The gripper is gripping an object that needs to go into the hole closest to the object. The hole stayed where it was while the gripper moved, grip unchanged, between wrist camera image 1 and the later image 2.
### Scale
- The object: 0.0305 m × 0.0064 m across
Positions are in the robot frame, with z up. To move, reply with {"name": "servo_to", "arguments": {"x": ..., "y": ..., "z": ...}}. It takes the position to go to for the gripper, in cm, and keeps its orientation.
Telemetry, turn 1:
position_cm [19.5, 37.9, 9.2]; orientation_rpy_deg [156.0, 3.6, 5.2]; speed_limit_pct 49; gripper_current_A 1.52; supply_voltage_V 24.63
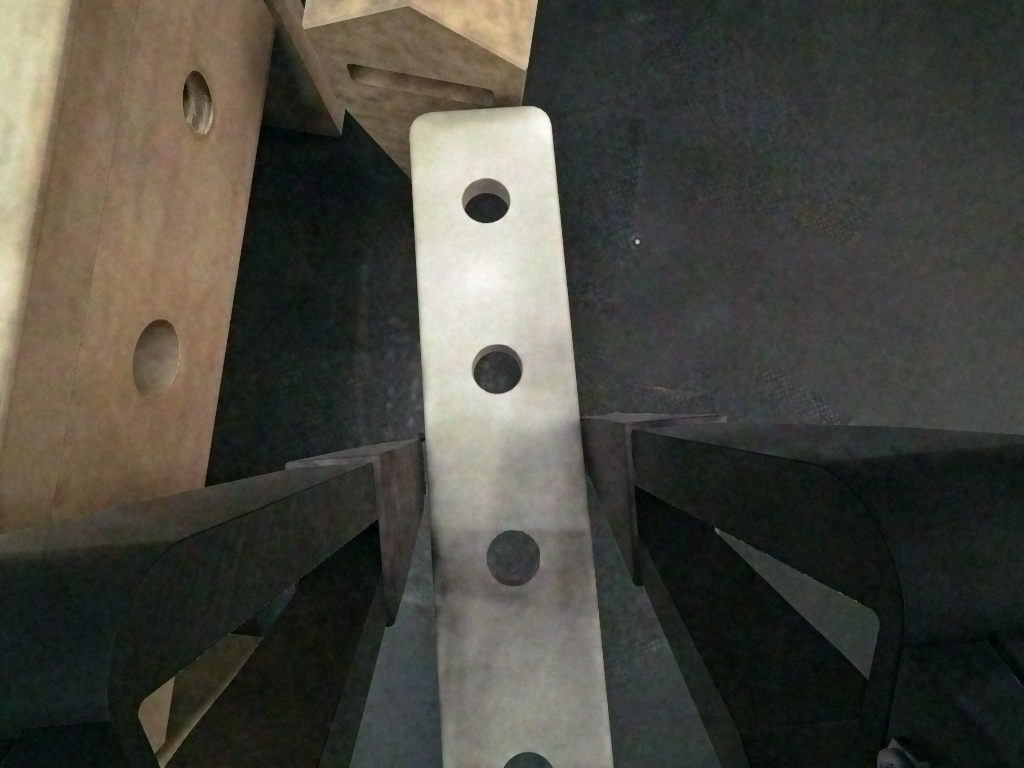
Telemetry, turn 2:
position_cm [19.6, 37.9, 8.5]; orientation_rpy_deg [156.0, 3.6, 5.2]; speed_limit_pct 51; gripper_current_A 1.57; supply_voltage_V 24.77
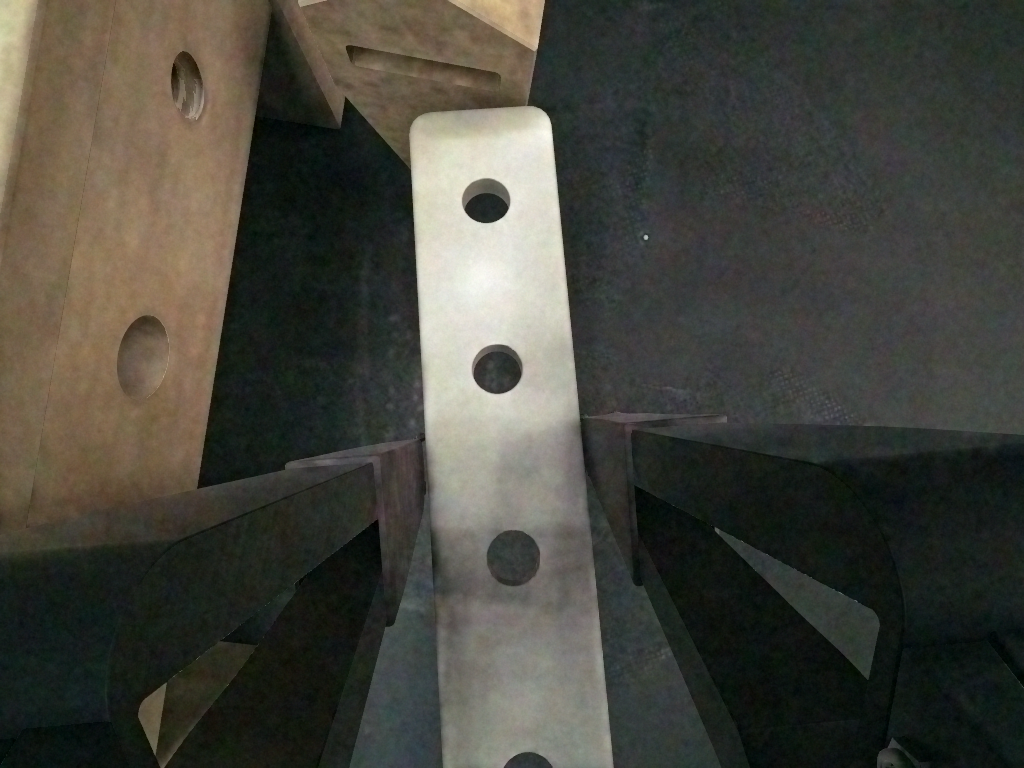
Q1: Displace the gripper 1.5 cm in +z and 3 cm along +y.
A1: {"name": "servo_to", "arguments": {"x": 19.6, "y": 40.9, "z": 10.0}}
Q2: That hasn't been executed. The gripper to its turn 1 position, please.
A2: {"name": "servo_to", "arguments": {"x": 19.5, "y": 37.9, "z": 9.2}}
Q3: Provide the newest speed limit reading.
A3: 51%
